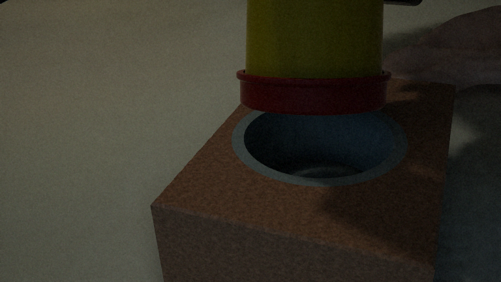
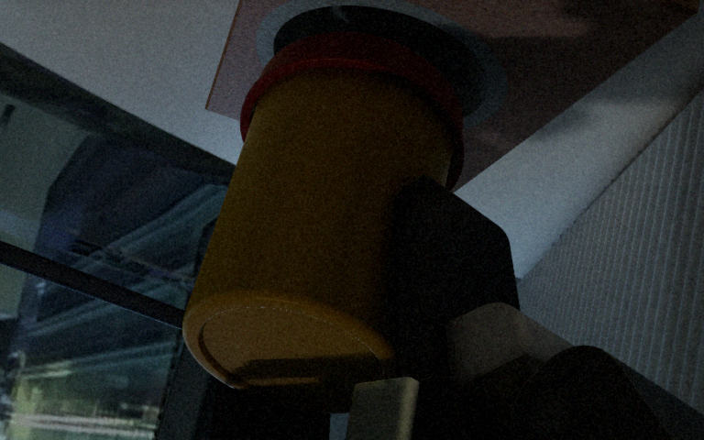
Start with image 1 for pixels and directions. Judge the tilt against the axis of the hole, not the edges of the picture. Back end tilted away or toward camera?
away
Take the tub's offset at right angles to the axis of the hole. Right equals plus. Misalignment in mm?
-2.0 mm
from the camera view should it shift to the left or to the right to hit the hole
to the right
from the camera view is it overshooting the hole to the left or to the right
to the left
